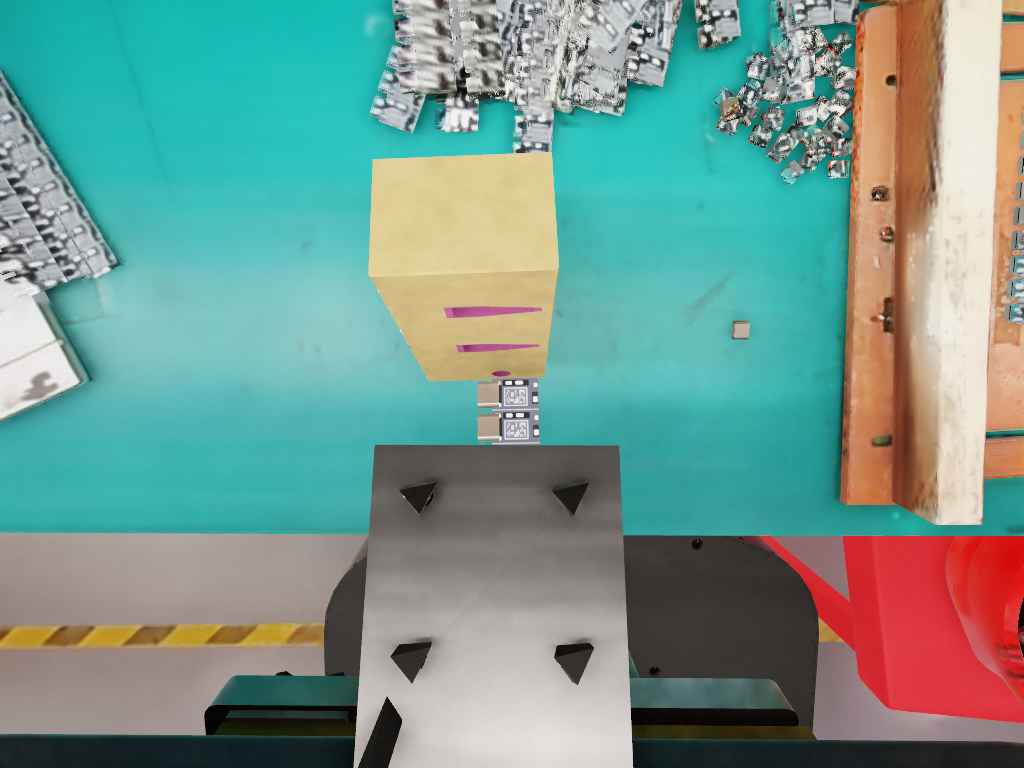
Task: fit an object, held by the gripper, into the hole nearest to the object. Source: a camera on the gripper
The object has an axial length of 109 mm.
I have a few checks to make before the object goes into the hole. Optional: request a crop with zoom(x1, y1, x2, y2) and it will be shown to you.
zoom(410, 310, 570, 470)
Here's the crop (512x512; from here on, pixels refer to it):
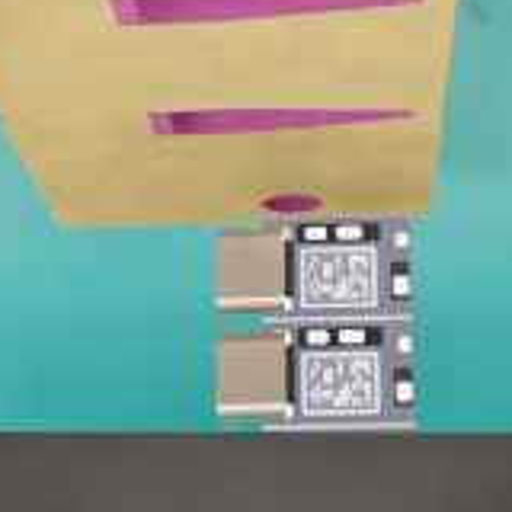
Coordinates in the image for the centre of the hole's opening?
(281, 119)
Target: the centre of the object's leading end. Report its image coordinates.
(313, 217)
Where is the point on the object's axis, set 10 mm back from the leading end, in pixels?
(316, 312)
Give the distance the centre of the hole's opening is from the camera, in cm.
19.1 cm
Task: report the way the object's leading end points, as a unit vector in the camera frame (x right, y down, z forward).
[-0.03, -0.96, 0.28]
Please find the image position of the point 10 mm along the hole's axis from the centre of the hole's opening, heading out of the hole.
(284, 210)
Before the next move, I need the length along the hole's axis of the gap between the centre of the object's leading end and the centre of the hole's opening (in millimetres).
11.5 mm
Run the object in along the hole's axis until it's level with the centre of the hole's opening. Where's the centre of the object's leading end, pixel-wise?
(309, 112)
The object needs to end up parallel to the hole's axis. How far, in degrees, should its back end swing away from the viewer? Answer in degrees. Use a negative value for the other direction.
0
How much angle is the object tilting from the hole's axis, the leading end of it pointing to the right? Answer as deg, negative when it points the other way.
0
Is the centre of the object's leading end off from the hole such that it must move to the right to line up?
No
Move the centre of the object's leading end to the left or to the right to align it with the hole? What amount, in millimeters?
Left, 2.9 mm
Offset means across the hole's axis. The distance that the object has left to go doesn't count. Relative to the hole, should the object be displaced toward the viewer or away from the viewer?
Away from the viewer
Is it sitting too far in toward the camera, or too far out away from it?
Too far in toward the camera
